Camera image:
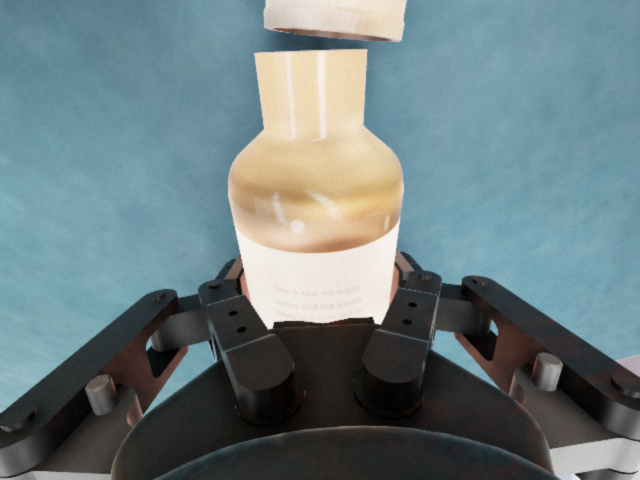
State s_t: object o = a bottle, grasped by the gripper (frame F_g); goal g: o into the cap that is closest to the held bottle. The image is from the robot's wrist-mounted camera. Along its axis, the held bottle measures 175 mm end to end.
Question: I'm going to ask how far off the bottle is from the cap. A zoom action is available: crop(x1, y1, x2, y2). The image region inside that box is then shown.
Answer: crop(100, 0, 470, 370)
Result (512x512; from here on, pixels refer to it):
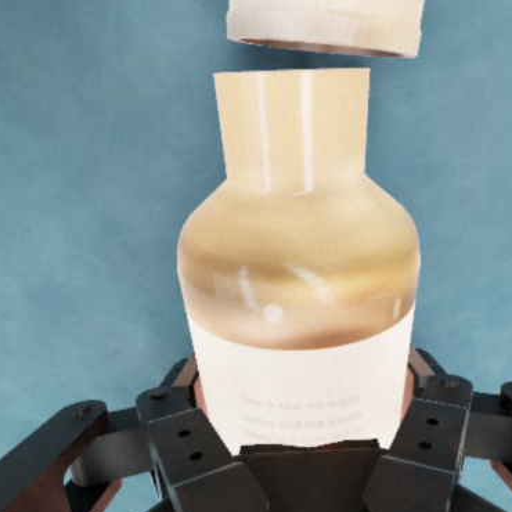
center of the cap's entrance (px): (322,48)
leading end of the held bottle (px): (291,70)
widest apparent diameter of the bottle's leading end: 155 px
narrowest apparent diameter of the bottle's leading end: 3 px
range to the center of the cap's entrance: 10.8 cm
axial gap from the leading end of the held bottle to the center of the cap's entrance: 4.6 mm
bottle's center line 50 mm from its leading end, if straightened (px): (280,277)
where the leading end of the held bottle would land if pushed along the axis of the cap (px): (293,44)
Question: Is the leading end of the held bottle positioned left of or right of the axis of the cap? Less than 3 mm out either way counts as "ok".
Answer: left
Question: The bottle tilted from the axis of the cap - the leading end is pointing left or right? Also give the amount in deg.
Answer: left, 6 degrees
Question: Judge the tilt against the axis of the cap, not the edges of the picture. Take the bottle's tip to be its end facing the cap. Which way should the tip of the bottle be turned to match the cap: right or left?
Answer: Right
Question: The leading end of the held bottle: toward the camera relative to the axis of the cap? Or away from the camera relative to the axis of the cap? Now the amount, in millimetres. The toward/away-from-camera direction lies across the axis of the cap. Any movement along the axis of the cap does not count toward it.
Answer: Unclear from this view: probably between 9.0 mm toward and 13.0 mm away. A closer look or another angle would help.
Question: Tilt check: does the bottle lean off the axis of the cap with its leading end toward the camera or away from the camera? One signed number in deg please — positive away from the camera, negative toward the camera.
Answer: -1
